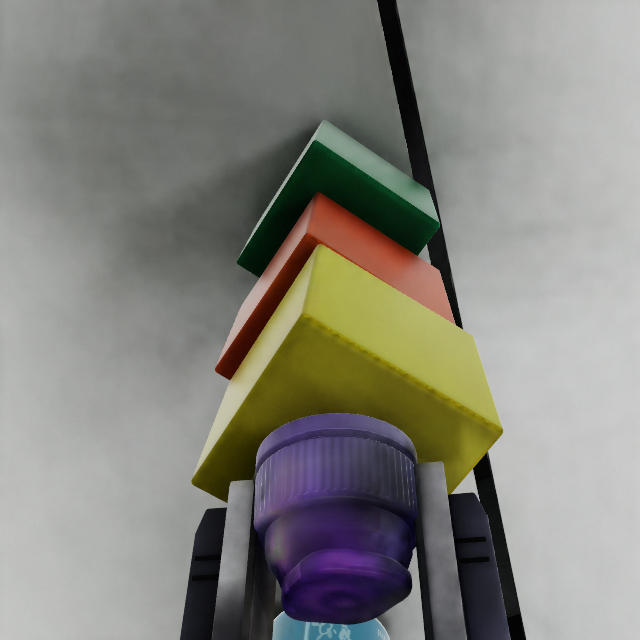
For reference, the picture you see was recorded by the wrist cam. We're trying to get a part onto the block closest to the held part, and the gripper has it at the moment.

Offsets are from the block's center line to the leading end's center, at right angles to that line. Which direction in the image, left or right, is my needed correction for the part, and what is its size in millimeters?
Right, 1.1 mm

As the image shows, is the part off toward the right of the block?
No

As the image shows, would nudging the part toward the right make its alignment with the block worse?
No

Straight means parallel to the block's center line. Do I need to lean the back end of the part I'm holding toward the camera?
Yes.

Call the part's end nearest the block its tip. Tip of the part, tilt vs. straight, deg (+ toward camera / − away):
23°

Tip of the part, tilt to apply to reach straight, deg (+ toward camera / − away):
-23°

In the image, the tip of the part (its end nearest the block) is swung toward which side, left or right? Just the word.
left

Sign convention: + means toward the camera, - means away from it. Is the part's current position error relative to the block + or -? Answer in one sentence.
The error is +.

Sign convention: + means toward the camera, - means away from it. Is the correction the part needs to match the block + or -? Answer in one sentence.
The correction is -.
